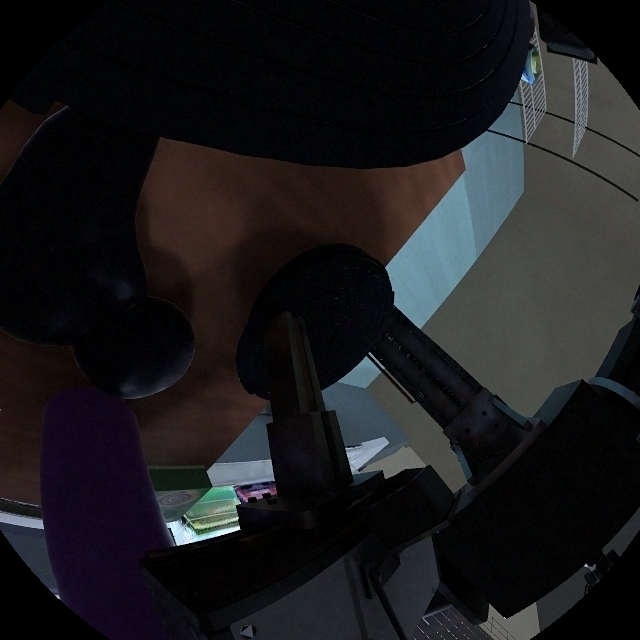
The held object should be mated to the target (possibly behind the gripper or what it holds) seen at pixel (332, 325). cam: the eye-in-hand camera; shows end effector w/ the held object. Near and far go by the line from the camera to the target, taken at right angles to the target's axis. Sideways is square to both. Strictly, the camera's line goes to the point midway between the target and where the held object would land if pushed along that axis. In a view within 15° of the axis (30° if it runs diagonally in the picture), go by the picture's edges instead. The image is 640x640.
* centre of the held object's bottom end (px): [323, 338]
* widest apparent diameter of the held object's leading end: 180 px
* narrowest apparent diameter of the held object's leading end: 107 px
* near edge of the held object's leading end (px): [274, 289]
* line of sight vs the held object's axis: 57 degrees
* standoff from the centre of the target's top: 18 mm
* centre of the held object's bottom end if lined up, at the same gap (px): [346, 340]

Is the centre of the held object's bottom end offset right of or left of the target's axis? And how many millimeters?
11 mm left

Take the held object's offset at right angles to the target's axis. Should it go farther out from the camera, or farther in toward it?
Farther out from the camera, 22 mm.

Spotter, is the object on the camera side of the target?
Yes
